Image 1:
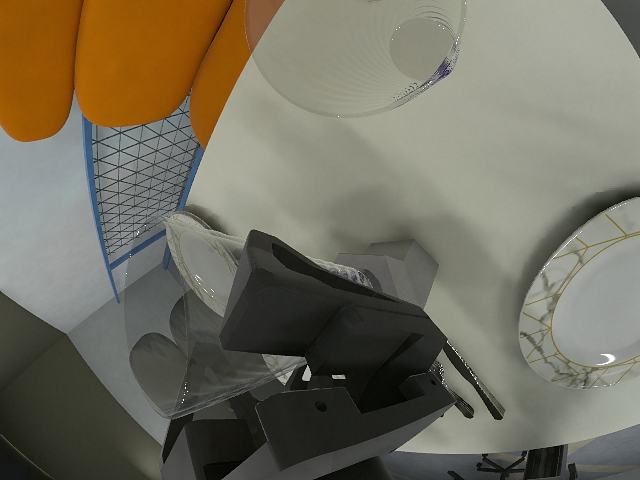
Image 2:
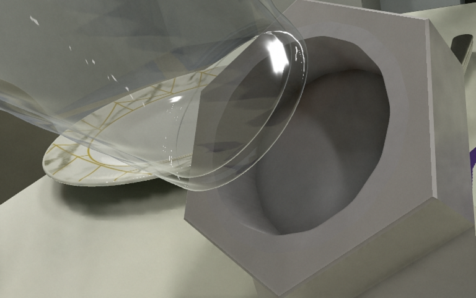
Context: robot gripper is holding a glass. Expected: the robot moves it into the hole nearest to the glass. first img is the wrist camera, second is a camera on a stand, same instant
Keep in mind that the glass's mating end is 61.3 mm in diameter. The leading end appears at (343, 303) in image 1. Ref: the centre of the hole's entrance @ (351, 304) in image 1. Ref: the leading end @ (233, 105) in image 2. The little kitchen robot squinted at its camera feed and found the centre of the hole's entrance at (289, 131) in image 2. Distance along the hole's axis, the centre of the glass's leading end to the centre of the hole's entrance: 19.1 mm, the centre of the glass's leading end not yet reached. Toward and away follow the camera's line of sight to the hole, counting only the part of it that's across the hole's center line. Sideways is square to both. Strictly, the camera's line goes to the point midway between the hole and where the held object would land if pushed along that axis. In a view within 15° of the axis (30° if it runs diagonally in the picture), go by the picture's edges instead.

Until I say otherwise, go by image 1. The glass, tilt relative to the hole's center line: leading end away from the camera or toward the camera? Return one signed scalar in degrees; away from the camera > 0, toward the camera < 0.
10

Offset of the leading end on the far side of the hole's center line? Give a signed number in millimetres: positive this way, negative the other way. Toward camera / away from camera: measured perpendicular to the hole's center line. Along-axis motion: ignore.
-7.9

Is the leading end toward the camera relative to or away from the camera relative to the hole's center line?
toward

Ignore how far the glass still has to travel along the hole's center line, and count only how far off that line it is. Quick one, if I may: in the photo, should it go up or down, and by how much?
Down, 0.7 mm

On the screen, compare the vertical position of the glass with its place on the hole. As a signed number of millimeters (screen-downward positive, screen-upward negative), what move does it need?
+0.7 mm

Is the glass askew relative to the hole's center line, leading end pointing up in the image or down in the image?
up
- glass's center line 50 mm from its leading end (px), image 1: (302, 308)
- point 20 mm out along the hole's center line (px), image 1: (335, 303)
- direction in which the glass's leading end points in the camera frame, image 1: [0.60, 0.12, 0.79]
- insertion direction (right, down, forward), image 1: [0.72, 0.23, 0.66]
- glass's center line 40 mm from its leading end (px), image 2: (123, 23)
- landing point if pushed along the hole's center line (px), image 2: (270, 127)
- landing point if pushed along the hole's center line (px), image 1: (358, 304)
